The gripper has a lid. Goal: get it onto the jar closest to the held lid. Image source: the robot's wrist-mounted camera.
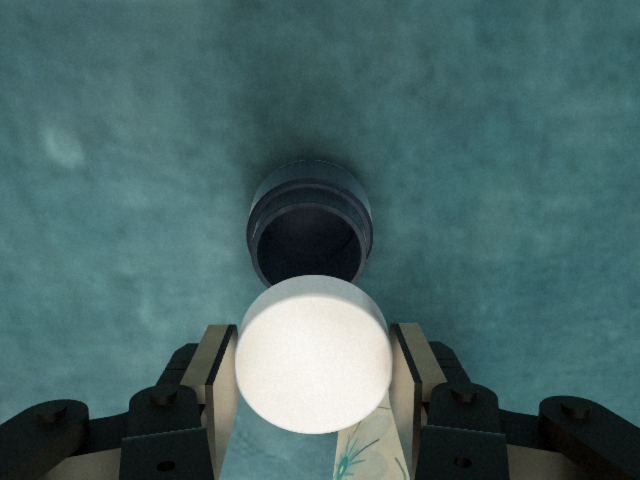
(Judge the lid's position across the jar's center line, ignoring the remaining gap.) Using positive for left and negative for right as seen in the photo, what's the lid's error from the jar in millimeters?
-2.3 mm

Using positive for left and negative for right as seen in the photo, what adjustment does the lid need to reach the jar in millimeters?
+2.3 mm

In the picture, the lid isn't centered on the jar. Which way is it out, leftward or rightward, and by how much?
Rightward, 2.3 mm

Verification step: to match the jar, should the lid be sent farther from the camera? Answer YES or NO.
NO

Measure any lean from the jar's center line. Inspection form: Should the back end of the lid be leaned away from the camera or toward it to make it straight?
The back end should be leaned 8° away from the camera.

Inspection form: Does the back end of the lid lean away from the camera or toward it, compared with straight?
The back end leans 8° toward the camera.
